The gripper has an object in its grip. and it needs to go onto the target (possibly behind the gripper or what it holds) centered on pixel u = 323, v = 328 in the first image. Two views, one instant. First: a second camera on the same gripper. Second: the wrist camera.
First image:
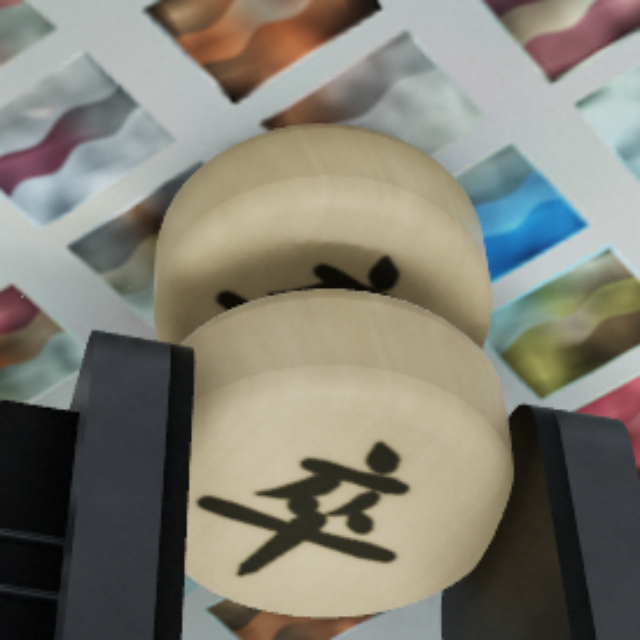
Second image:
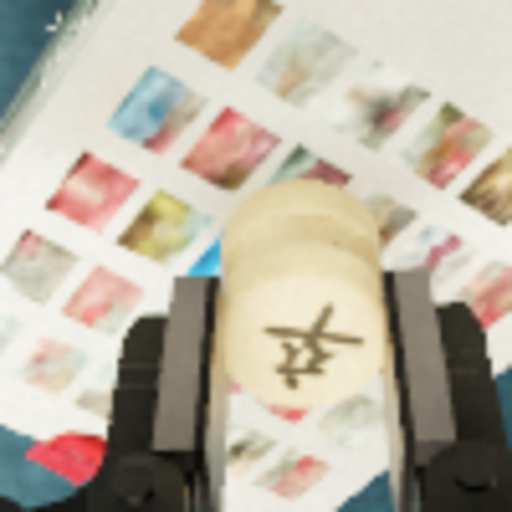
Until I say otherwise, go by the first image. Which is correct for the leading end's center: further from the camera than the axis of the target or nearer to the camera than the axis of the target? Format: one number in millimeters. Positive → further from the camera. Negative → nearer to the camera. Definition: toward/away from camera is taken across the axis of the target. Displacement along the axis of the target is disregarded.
0.5
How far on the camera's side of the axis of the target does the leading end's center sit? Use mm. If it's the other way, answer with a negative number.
-0.5
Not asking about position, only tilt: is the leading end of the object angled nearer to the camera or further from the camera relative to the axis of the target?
Nearer
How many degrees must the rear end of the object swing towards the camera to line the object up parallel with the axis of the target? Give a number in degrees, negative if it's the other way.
5.1
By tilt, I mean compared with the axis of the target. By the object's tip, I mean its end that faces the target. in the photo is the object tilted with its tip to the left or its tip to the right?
right
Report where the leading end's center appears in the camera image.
(326, 403)
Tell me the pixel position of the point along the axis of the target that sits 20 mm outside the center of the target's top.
(335, 530)
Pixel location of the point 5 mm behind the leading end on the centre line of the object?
(327, 458)
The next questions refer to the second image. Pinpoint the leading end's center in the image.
(302, 306)
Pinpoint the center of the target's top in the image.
(302, 277)
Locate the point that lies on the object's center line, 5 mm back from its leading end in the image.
(303, 326)
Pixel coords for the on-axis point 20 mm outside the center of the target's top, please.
(304, 367)
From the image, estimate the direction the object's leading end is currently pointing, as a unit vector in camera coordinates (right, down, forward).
[0.02, -0.60, 0.80]
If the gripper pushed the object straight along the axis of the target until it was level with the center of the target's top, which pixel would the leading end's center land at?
(301, 274)
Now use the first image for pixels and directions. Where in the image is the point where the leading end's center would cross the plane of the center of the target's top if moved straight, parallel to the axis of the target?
(322, 334)
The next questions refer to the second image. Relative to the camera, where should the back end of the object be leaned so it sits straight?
Away from the camera
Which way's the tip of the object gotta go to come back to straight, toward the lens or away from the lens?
Toward
